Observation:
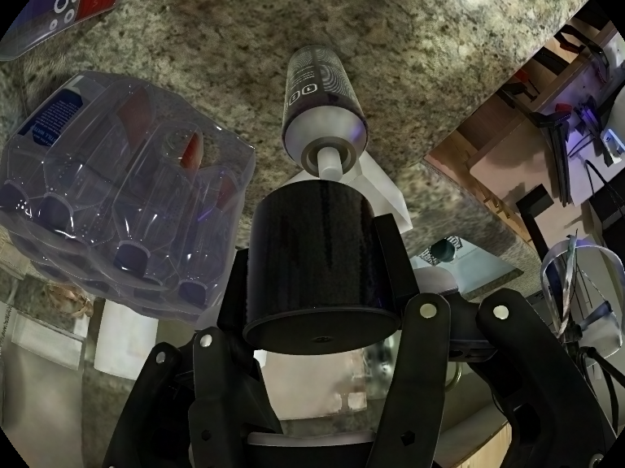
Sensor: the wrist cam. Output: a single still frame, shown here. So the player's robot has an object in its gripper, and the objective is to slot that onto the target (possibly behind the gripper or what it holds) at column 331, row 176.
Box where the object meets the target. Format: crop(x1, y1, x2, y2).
crop(230, 120, 470, 360)
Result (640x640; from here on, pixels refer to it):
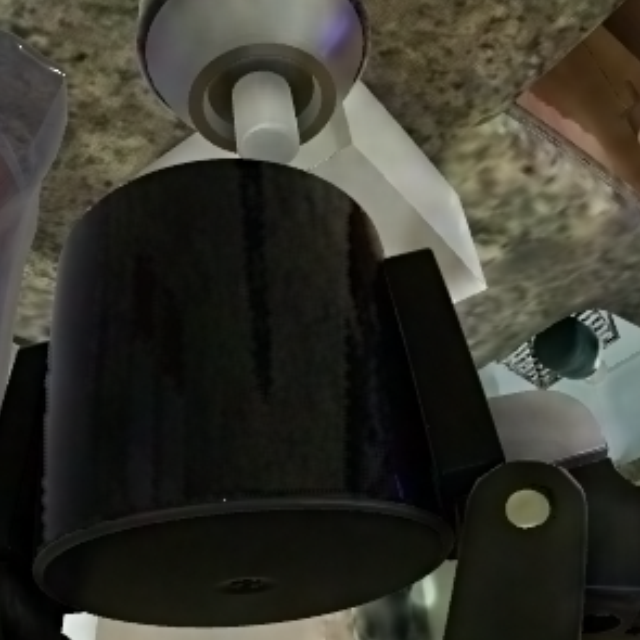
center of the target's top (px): (268, 151)
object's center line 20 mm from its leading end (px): (230, 395)
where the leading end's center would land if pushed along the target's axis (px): (215, 152)
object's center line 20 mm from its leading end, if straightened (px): (227, 402)
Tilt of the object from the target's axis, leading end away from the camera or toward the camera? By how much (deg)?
6.3 deg away
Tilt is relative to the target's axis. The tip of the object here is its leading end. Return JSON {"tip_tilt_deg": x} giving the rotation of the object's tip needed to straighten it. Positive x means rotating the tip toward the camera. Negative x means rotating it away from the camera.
{"tip_tilt_deg": 6.3}
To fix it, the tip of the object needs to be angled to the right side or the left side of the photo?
It needs to be angled to the right side.
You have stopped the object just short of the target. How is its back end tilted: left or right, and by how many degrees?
Right, 1.9°
